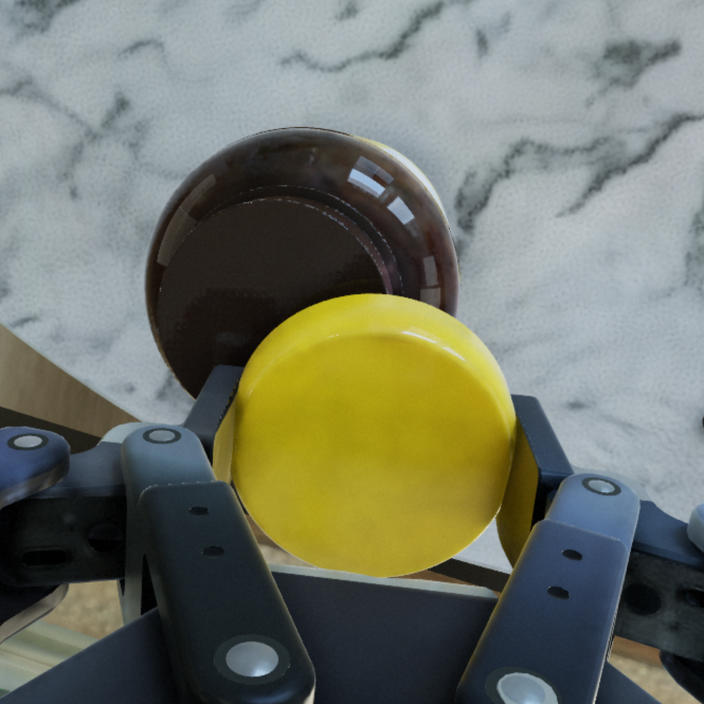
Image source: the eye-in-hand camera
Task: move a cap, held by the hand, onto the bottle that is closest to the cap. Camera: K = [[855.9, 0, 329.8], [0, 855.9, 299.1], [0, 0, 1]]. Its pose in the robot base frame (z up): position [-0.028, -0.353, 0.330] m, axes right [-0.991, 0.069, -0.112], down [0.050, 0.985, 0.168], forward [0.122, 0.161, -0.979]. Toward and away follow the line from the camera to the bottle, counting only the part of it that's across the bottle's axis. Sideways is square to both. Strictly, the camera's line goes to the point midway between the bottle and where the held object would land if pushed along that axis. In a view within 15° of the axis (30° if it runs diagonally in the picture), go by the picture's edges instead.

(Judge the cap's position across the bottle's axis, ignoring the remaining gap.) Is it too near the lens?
No

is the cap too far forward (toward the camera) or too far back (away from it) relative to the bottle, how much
too far back, 9.3 mm

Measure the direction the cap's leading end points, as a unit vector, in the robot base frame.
[0.04, -0.17, -0.98]
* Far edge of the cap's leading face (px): x=313, y=530

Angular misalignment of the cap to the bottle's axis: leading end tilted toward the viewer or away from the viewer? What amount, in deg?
7.6° toward

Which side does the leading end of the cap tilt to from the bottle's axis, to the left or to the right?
Left

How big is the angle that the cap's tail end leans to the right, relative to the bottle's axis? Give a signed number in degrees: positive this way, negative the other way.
+6.9
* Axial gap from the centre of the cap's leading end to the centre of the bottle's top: 5.1 mm
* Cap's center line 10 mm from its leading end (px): x=371, y=449
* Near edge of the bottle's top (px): x=322, y=211

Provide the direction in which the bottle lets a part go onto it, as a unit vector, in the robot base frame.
[0.00, 0.00, -1.00]
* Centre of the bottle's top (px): x=271, y=319
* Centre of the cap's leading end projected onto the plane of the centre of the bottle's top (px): x=373, y=417

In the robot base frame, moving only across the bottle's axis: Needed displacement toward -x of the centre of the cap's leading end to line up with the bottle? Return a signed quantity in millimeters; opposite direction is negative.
-19.8
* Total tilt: 10.3°
